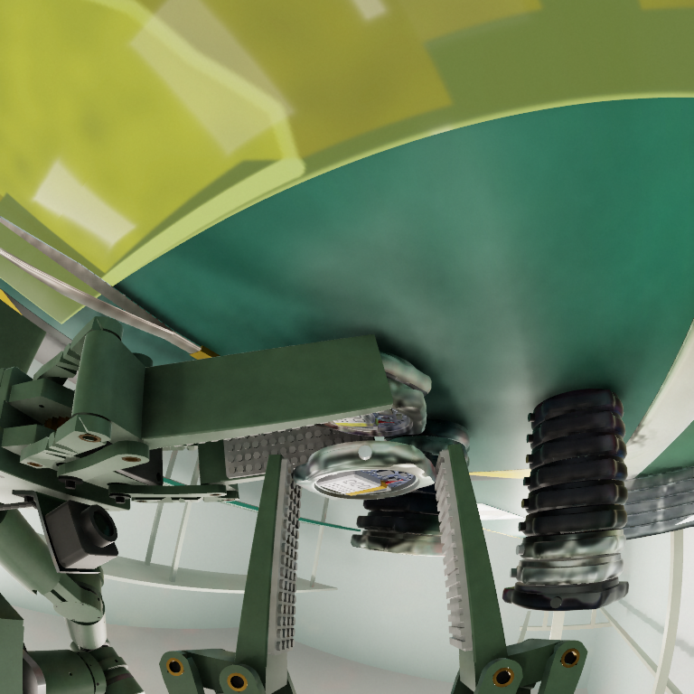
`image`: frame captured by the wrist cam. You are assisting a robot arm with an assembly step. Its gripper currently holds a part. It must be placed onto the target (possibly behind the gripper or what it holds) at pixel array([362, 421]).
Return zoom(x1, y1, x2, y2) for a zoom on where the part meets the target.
zoom(230, 300, 510, 580)
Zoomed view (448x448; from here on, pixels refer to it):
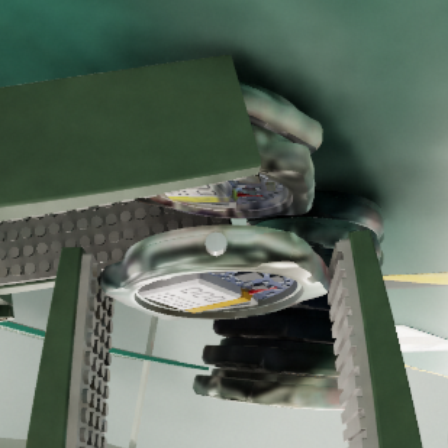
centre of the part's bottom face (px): [217, 259]
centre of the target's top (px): [211, 193]
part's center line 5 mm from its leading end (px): [218, 279]
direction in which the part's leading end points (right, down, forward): [-0.01, -0.78, 0.63]
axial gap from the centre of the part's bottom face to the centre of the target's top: 14.4 mm
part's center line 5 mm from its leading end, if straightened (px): [214, 280]
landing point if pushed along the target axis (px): [225, 201]
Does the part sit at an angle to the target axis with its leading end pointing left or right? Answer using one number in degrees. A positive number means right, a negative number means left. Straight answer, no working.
-9
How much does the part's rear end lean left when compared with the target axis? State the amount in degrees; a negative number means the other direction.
-9
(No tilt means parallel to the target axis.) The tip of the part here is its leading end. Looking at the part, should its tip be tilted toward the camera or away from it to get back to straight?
toward
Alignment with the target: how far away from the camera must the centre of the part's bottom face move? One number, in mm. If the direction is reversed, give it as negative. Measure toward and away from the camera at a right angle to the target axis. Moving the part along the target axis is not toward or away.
-4.2
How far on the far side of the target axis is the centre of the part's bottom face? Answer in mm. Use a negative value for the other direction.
4.2
